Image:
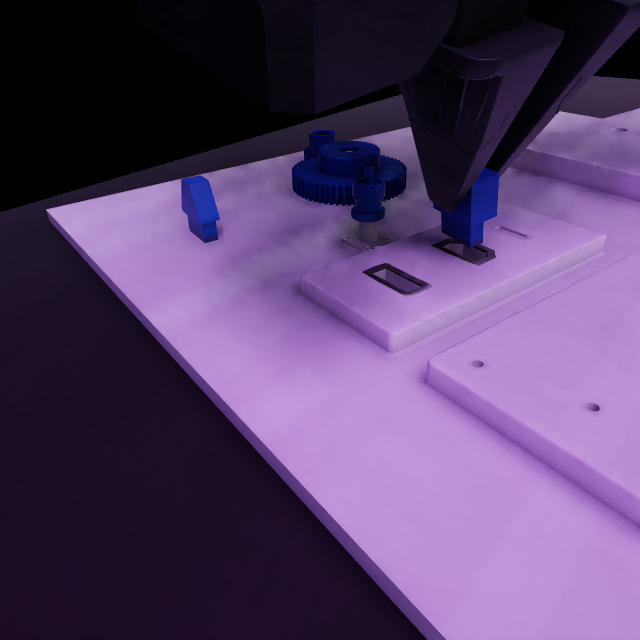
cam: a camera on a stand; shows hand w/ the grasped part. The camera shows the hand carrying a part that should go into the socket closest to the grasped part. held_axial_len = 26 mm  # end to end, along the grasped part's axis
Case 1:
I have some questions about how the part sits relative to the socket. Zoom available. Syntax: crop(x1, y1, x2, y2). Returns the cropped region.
crop(420, 160, 540, 280)
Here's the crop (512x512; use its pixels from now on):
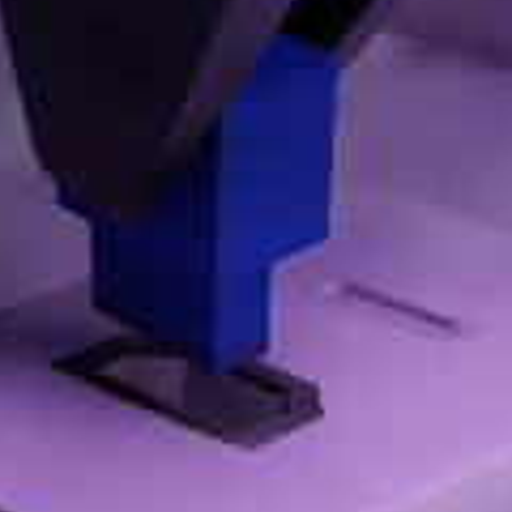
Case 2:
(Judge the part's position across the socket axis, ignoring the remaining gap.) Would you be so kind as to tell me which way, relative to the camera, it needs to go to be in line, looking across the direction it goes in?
Away from the camera
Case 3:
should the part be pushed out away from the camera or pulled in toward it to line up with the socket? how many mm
pushed out away from the camera, 2 mm
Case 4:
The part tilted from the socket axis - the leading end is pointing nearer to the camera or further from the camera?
further
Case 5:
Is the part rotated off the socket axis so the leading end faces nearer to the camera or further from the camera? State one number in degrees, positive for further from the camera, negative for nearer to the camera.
+7
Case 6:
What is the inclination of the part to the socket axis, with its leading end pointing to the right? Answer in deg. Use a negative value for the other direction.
+5
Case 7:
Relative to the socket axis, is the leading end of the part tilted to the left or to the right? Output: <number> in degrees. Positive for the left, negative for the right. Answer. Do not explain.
-5
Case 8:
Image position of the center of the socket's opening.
(198, 382)
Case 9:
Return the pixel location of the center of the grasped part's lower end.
(186, 325)
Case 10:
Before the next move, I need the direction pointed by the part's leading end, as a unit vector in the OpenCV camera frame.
[0.14, 0.79, 0.60]
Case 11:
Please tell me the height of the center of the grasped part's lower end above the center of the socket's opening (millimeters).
6
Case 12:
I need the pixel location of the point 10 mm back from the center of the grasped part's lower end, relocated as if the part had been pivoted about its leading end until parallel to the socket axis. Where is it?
(198, 218)
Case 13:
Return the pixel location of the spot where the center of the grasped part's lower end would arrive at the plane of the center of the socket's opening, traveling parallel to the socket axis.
(179, 392)
